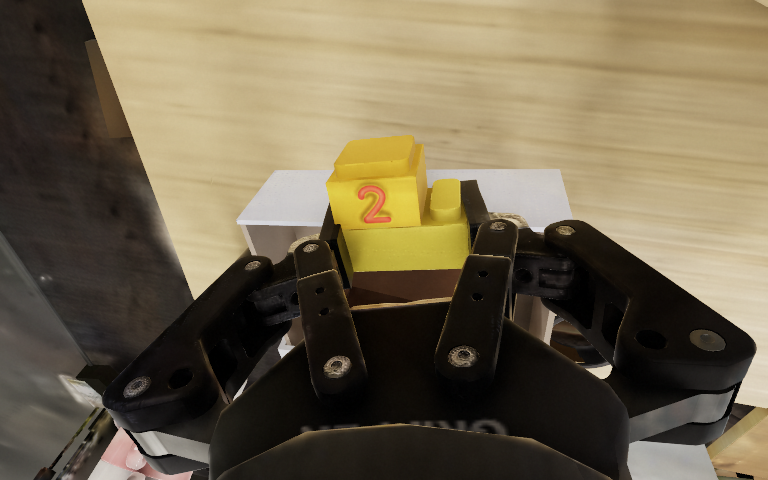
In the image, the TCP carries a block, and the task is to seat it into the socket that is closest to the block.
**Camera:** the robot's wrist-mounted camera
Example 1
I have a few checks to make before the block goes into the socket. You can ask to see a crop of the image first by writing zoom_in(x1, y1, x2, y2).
zoom_in(190, 110, 540, 460)
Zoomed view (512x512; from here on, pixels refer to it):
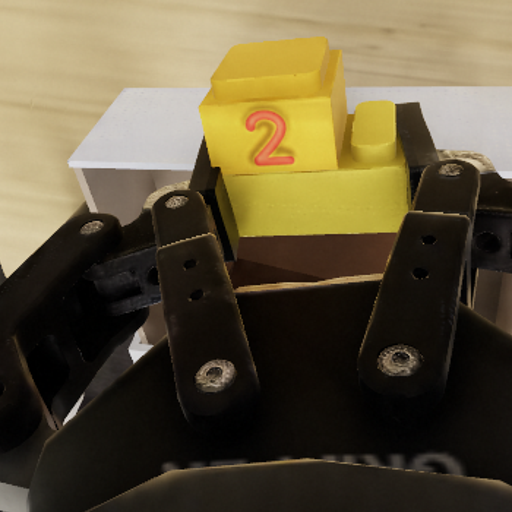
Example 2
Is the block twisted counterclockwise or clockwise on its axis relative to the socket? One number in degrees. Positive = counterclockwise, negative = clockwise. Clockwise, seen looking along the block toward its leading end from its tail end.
+1.1
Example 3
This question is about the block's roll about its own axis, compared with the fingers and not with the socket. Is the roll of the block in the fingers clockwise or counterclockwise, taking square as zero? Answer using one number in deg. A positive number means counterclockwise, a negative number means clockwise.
-6.6
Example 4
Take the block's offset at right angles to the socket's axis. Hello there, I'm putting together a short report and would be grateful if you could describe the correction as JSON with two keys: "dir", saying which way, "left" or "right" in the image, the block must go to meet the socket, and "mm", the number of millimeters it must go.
{"dir": "right", "mm": 1.0}
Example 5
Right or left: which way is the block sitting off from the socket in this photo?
left
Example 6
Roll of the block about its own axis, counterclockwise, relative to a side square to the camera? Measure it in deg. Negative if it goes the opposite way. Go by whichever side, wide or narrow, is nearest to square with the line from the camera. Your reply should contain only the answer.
-9.8
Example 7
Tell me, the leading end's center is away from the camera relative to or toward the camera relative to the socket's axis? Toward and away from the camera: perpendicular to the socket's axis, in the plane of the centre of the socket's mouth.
Away
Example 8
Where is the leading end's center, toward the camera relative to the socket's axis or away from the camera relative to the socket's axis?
Away
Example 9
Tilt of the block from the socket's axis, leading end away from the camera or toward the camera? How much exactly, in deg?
Toward, 5.9°
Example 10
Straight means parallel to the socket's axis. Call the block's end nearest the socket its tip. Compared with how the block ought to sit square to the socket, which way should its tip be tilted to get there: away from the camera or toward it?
Away from the camera
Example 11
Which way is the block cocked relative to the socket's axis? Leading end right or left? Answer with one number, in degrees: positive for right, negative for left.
+18.5
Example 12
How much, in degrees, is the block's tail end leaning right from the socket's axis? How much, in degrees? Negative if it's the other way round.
-18.5
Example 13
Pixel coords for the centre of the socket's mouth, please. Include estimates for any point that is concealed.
(297,312)
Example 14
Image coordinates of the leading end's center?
(322,201)
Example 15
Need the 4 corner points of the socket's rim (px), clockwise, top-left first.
(233,257), (376,290), (370,376), (207,337)
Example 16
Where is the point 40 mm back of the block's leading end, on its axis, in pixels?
(304,66)
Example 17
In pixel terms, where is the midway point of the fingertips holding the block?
(316,141)
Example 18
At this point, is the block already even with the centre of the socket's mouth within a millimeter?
No
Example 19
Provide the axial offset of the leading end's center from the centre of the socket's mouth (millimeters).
43.5 mm
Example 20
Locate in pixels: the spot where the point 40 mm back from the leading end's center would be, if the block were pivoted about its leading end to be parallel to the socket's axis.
(354,78)
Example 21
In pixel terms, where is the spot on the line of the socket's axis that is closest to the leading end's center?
(322,213)
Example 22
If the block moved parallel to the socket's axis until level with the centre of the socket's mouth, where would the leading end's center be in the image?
(296,300)
